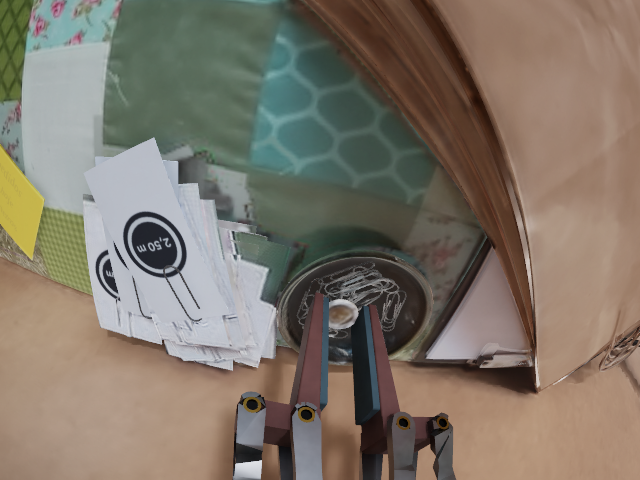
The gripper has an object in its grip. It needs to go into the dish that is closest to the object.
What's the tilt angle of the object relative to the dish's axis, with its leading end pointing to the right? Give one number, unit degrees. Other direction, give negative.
0
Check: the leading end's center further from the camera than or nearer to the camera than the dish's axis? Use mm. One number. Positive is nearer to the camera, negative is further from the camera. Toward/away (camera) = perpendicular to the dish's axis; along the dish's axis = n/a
10.0
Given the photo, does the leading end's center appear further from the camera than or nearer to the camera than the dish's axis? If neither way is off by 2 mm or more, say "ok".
Nearer
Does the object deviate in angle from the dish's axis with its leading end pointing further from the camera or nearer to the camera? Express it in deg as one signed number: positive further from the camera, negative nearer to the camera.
4
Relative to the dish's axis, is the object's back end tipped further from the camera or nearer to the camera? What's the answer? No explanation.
Nearer
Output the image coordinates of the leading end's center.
(339, 313)
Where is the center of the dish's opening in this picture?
(357, 320)
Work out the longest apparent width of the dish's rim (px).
150
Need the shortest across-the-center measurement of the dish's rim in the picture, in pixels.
104
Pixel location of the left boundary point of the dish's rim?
(282, 328)
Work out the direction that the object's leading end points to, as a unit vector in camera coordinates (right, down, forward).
[0.01, -0.45, 0.89]
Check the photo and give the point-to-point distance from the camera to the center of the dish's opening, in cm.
16.8 cm
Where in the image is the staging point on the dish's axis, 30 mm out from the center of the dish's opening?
(363, 363)
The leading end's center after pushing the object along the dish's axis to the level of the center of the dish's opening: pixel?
(339, 310)
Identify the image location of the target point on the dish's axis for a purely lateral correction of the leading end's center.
(357, 323)
